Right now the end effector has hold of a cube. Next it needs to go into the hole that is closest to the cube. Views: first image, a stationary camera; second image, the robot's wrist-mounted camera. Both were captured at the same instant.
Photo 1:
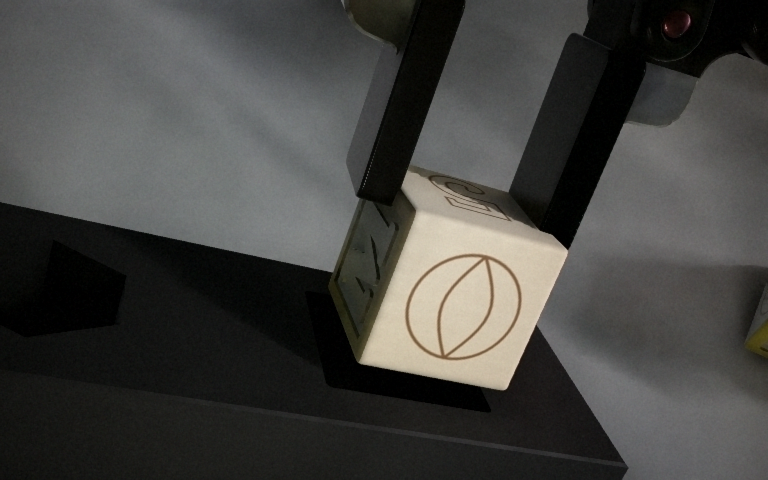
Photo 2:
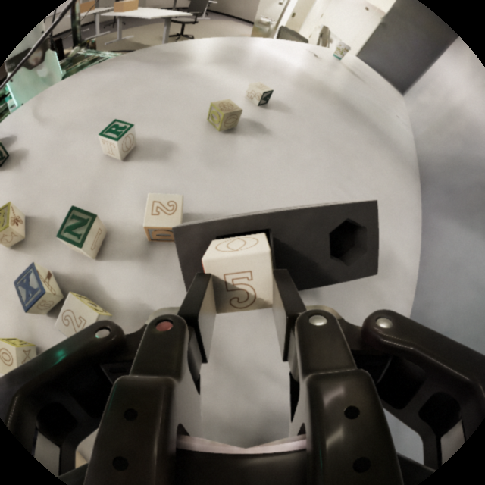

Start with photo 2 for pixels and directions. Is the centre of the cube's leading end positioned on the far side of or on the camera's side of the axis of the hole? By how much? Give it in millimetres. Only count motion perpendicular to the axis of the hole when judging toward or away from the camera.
far side, 0.4 mm
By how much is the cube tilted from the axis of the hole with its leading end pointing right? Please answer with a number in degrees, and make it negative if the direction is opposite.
0.1
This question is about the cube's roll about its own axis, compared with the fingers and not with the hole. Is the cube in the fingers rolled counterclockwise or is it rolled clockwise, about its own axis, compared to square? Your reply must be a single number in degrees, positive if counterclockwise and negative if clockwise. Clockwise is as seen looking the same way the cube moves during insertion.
6.1
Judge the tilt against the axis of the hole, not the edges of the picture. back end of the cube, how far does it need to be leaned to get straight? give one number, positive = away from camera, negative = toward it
-4.5°
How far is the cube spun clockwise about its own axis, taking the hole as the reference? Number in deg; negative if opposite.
-0.3
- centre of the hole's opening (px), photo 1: [393, 348]
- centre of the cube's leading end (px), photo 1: [412, 338]
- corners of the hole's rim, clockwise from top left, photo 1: [304, 290], [447, 318], [492, 413], [326, 386]
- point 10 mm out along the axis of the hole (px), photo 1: [411, 306]
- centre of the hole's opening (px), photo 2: [247, 258]
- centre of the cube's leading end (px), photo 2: [242, 260]
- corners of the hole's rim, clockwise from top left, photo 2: [215, 236], [271, 228], [277, 279], [224, 286]
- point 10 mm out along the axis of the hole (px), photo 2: [247, 263]
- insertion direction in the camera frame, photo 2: [0.02, -0.21, 0.98]
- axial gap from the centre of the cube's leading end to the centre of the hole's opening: 3.2 mm
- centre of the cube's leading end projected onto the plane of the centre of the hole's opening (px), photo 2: [242, 259]
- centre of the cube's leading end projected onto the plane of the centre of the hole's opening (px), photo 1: [406, 351]
